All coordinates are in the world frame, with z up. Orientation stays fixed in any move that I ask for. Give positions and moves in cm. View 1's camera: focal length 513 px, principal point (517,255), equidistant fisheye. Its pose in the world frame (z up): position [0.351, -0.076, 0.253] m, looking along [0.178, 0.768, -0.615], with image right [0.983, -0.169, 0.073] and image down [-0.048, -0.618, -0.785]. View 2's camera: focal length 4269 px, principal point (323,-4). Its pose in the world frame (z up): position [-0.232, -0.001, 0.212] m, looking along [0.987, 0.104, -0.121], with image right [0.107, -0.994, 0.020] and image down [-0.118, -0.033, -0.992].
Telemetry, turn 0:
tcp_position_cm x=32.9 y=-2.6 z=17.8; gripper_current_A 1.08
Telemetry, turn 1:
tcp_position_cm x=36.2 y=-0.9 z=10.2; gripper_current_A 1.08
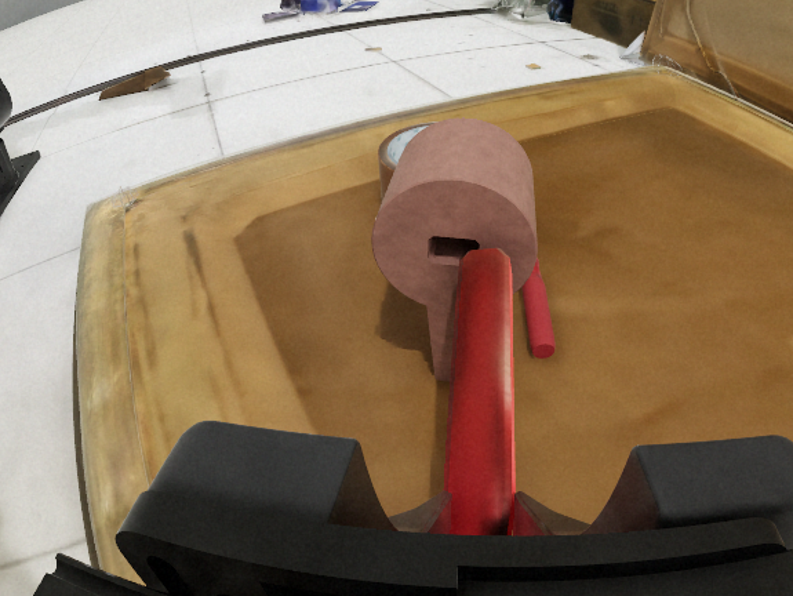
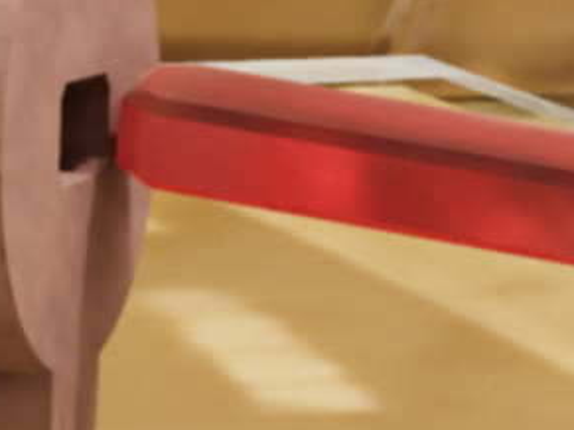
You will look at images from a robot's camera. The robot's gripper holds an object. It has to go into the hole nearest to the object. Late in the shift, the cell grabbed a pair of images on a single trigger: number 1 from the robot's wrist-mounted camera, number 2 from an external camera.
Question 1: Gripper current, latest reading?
1.08 A
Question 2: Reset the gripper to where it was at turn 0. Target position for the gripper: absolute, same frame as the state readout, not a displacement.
x=32.9 y=-2.6 z=17.8
